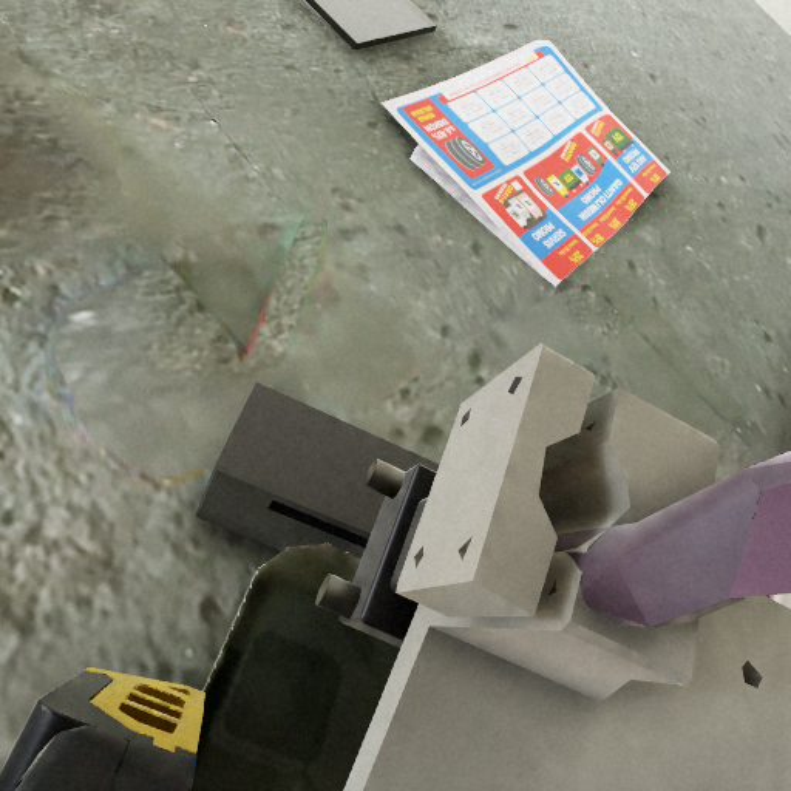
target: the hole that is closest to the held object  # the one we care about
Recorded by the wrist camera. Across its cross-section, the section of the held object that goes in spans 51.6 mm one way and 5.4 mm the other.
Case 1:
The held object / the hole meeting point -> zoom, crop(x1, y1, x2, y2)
crop(130, 331, 590, 791)
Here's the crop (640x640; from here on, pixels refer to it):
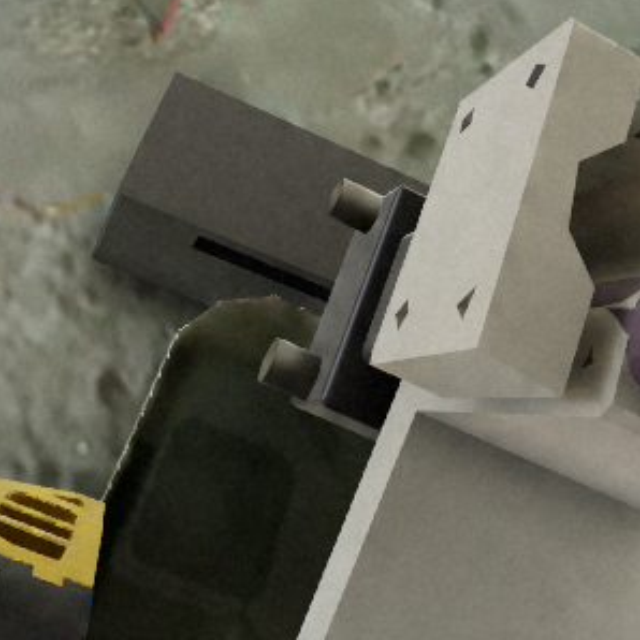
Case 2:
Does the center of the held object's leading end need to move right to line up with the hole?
no
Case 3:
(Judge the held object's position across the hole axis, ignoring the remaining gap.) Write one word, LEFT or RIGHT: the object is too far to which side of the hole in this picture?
RIGHT
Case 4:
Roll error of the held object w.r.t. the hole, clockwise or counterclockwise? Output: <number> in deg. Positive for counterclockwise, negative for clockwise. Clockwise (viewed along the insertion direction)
0
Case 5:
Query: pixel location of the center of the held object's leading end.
[319, 318]
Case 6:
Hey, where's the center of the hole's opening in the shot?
[304, 286]
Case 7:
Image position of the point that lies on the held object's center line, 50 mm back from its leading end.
[241, 564]
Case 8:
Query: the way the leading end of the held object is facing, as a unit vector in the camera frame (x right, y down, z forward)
[0.26, -0.78, 0.57]
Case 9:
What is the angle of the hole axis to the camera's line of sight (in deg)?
68 degrees
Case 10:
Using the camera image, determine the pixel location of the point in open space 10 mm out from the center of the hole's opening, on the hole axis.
[291, 327]
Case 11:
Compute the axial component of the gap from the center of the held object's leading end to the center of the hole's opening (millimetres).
6.2 mm
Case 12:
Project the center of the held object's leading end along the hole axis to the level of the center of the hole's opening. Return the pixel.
[326, 293]
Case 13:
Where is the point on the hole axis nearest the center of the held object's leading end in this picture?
[296, 311]
